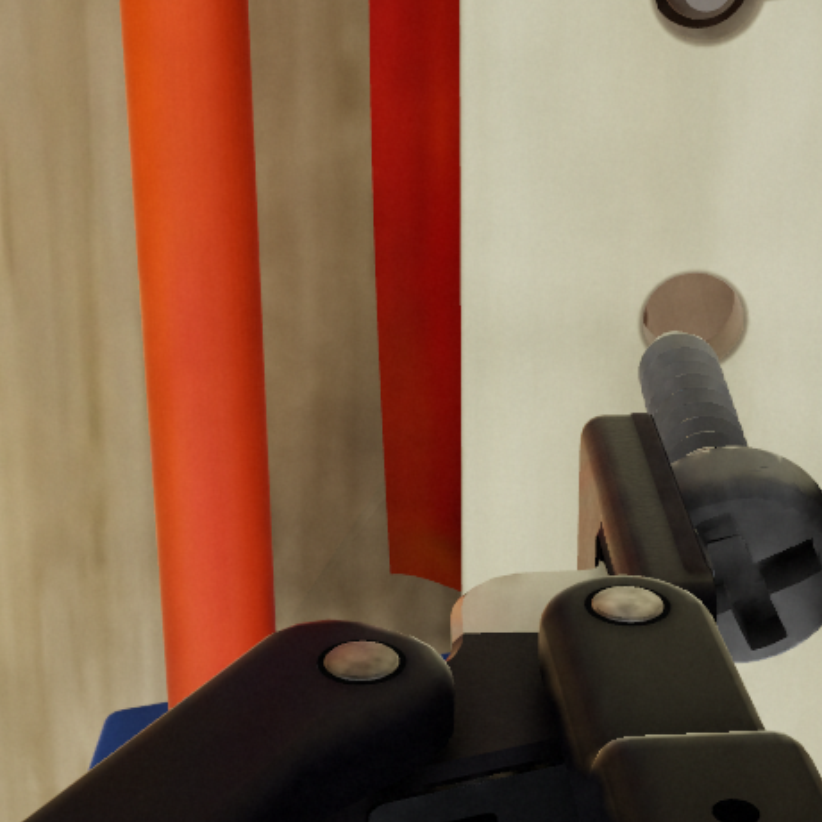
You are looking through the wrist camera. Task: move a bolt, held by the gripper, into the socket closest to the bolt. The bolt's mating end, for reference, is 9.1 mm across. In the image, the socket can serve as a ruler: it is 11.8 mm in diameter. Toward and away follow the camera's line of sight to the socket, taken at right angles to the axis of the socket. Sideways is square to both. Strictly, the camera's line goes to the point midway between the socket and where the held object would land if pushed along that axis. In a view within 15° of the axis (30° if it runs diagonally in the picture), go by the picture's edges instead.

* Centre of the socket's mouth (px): [693, 322]
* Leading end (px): [673, 353]
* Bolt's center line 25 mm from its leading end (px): [703, 454]
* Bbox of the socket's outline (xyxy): [642, 274, 744, 368]
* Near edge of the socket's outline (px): [678, 276]
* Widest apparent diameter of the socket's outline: 102 px
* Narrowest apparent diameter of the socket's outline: 93 px
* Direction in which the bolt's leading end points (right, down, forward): [0.04, -0.42, 0.91]
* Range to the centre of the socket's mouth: 22.7 cm
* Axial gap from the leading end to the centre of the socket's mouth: 13 mm
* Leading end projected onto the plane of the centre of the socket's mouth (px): [661, 315]
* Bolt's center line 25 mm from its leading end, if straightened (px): [700, 439]

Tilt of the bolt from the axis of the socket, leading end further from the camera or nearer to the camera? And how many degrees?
4 deg nearer

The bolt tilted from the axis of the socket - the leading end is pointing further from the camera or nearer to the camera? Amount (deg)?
4 deg nearer

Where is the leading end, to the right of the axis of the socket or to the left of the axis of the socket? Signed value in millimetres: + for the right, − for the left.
-3

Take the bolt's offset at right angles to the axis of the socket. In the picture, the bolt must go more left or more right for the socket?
More right

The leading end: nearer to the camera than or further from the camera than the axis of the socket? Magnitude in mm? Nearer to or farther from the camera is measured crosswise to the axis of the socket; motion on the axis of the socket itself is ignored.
2 mm nearer

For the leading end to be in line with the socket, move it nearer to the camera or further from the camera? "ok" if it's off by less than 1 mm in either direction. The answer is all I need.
Further
